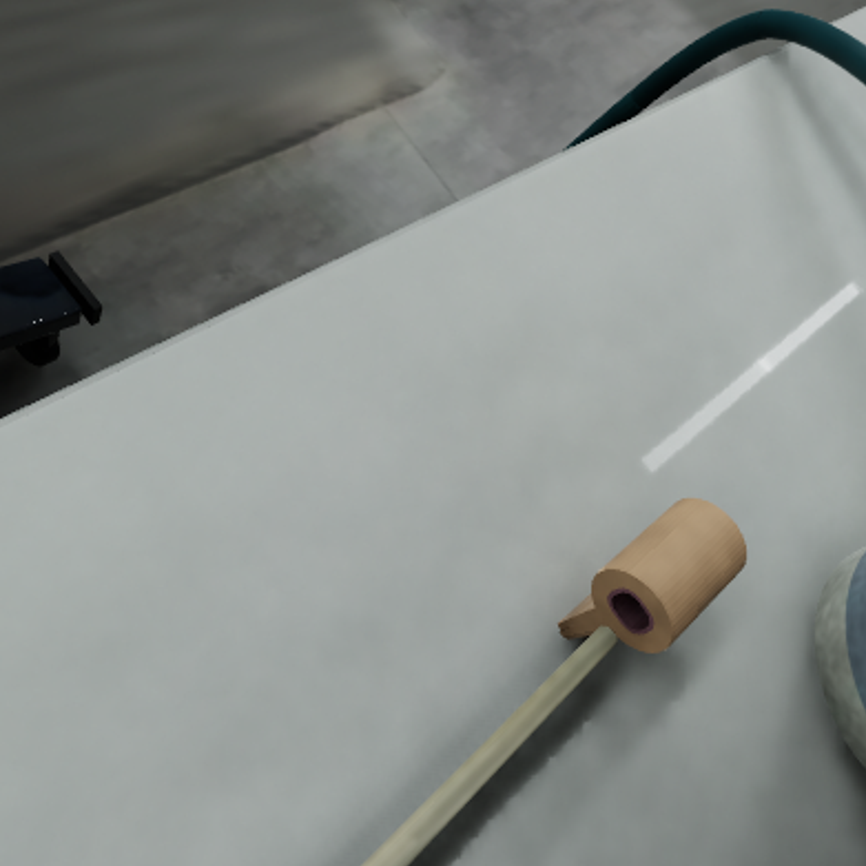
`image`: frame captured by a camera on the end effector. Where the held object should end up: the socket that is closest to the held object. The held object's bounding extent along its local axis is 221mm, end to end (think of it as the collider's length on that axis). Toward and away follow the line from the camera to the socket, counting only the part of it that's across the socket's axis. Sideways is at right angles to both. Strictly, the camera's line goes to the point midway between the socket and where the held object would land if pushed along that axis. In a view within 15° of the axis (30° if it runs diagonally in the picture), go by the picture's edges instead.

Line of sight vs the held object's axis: 61°
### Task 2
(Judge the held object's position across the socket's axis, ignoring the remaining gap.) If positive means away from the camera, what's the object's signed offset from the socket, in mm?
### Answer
+7.1 mm
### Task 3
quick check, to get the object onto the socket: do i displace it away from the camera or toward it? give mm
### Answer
toward the camera, 7.1 mm
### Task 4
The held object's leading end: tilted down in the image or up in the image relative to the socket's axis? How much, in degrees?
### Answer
1° up
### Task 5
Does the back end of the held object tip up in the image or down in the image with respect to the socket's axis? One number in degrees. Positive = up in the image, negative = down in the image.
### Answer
-1
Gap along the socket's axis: 1.3 mm
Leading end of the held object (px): (610, 632)
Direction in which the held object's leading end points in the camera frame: [0.65, -0.51, 0.57]
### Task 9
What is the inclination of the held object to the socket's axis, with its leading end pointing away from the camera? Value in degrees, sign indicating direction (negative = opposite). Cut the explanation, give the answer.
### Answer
-4
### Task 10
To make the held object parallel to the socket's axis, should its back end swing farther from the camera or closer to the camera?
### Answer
Closer
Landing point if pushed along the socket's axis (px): (614, 628)
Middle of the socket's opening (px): (630, 611)
